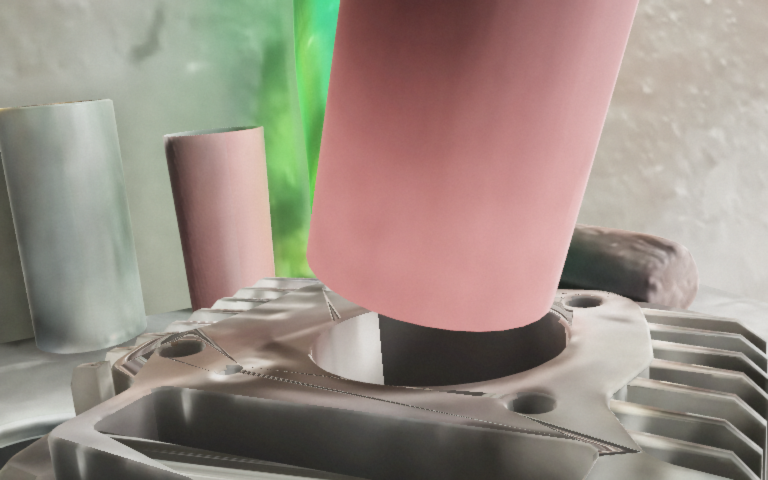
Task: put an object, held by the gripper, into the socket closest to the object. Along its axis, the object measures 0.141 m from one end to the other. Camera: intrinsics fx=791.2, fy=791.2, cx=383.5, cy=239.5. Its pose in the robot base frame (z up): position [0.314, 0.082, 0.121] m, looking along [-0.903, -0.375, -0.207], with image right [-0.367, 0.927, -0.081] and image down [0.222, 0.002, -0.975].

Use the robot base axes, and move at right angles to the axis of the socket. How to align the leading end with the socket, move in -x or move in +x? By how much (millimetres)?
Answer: +x, 1.0 mm
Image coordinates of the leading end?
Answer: (429, 269)
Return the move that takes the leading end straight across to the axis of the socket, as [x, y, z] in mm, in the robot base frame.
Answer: [1.0, 1.0, 0.0]
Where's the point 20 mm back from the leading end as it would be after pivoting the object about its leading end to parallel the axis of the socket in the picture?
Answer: (422, 162)
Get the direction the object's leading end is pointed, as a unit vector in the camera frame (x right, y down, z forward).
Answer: [-0.17, 0.92, 0.37]
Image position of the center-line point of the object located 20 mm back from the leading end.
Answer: (451, 167)
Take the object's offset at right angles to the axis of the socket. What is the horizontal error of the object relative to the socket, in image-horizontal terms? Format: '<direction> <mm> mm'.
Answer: left 0.6 mm
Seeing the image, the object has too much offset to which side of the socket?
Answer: The left
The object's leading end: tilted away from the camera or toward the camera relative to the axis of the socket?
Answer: away
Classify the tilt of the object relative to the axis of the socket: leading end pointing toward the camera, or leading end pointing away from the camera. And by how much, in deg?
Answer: away, 9 degrees
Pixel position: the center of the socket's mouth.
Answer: (438, 334)
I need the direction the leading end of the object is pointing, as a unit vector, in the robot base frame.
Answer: [-0.07, -0.29, -0.96]
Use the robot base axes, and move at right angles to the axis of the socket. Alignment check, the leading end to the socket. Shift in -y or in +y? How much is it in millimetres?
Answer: +y, 1.0 mm
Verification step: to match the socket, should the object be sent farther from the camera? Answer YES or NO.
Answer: NO
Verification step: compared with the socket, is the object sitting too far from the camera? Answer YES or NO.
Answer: YES
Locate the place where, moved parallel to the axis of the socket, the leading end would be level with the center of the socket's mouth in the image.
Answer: (434, 333)
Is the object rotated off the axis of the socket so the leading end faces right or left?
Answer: left
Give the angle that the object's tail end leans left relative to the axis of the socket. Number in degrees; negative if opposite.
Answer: -15
